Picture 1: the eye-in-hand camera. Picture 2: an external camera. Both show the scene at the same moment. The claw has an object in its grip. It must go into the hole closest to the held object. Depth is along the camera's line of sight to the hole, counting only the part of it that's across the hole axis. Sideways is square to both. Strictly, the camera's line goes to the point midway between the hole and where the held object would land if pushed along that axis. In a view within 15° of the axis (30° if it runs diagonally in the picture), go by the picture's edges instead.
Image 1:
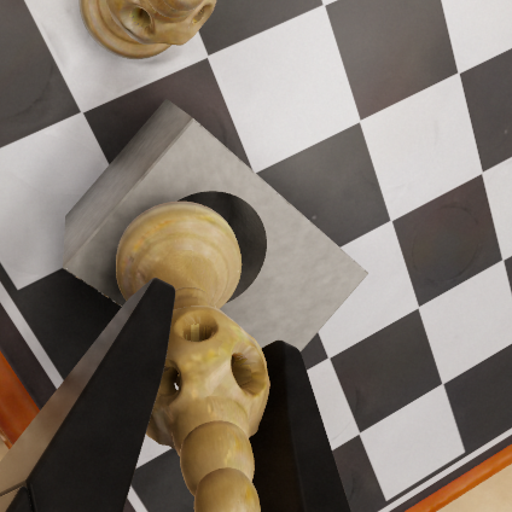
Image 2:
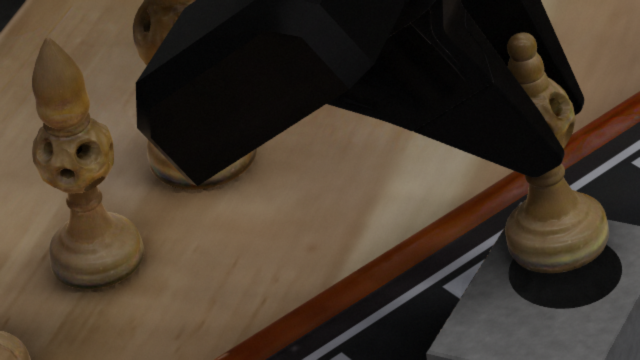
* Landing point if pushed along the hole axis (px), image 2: (560, 252)
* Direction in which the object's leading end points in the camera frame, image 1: [-0.15, -0.31, 0.94]
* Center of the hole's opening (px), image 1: (207, 251)
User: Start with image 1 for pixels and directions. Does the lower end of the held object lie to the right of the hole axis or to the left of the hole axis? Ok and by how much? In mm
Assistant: 6 mm left
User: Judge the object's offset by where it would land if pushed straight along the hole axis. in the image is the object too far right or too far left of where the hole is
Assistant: too far left
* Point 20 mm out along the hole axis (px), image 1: (230, 290)
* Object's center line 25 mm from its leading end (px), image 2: (544, 170)
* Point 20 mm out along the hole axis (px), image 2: (560, 214)
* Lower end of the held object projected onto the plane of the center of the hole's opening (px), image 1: (175, 248)
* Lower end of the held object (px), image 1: (177, 253)
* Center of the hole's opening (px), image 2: (565, 271)
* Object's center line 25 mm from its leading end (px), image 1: (187, 315)
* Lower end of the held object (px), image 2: (559, 245)
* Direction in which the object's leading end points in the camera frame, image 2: [0.22, 0.82, 0.52]
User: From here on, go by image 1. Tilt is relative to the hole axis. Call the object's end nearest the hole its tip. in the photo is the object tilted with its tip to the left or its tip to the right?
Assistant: right
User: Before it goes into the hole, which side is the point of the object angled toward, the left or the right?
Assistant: It's angled toward the right.
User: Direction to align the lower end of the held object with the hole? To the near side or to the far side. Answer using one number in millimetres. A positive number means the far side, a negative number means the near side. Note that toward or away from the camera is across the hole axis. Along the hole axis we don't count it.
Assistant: +5
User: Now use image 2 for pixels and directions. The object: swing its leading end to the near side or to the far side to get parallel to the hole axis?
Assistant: Far side
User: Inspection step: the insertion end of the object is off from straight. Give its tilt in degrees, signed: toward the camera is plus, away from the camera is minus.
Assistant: 5°
